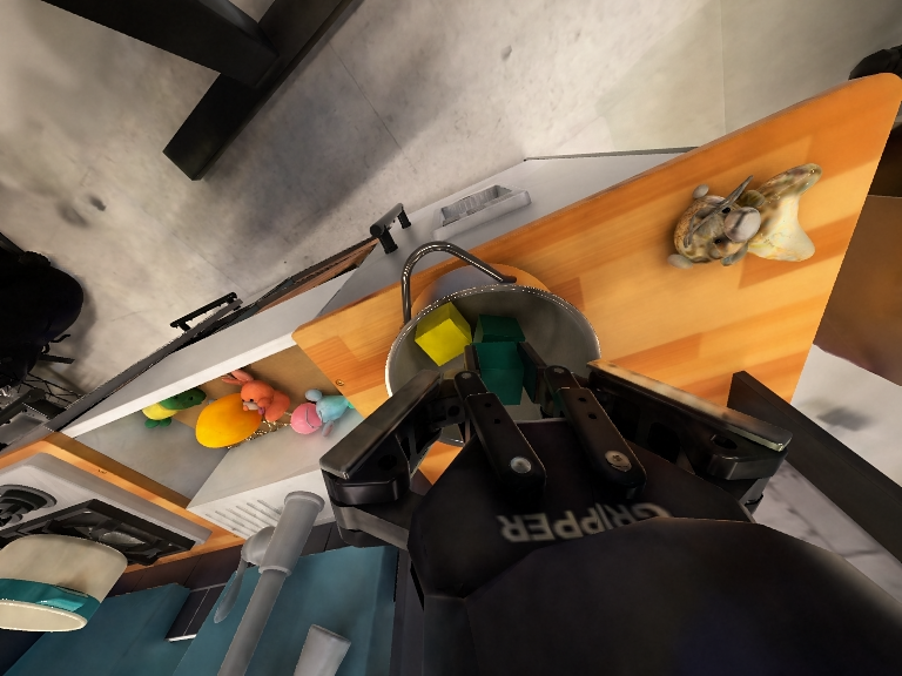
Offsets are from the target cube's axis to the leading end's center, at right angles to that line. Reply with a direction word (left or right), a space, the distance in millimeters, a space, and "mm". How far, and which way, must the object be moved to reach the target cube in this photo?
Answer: right 7 mm
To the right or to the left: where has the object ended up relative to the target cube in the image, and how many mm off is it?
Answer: To the left, 7 mm
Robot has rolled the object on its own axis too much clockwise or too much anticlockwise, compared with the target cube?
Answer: anticlockwise
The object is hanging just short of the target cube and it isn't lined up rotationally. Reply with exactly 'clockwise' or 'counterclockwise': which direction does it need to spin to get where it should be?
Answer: clockwise
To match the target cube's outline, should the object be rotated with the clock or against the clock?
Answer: with
